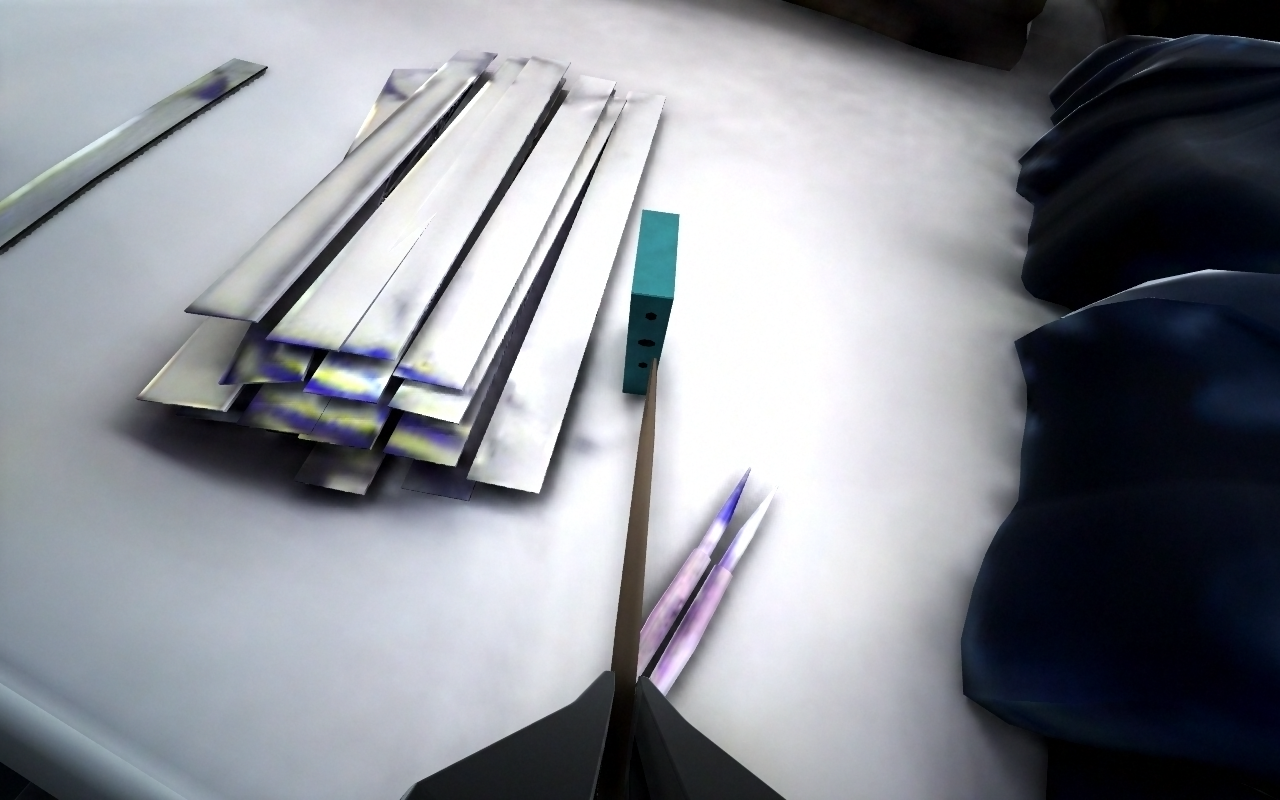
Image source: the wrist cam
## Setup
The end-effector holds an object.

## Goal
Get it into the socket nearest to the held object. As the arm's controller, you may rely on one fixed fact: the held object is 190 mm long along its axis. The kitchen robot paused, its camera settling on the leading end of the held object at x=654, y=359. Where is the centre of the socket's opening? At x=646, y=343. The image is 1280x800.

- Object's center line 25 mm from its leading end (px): x=649, y=414
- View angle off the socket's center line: 53°
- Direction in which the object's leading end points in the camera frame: [0.10, -0.88, 0.47]
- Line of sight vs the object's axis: 56°

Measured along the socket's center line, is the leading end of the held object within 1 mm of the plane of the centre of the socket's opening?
No
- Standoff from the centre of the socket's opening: 5.5 mm
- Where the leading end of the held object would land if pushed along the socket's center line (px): x=655, y=349

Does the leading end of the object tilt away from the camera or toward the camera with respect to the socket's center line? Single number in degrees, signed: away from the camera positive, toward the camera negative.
0

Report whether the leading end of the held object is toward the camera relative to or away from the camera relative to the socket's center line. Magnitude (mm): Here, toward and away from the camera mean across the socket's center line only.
3.5 mm away
